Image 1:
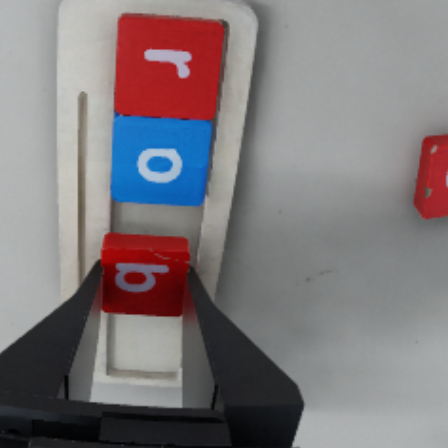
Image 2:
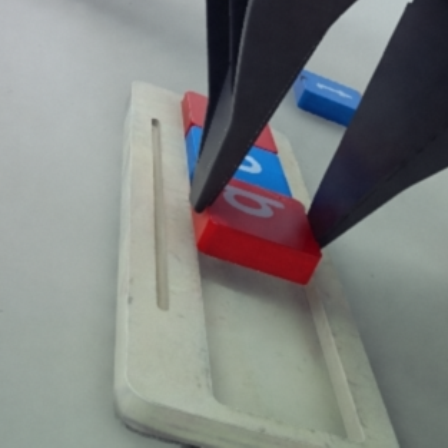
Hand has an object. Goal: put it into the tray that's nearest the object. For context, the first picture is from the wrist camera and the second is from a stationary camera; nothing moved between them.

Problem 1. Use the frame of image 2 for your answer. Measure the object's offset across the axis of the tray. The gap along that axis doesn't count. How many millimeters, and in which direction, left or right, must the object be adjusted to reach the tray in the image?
8.5 mm, right

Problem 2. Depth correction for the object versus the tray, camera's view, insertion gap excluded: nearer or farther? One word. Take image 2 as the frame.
nearer
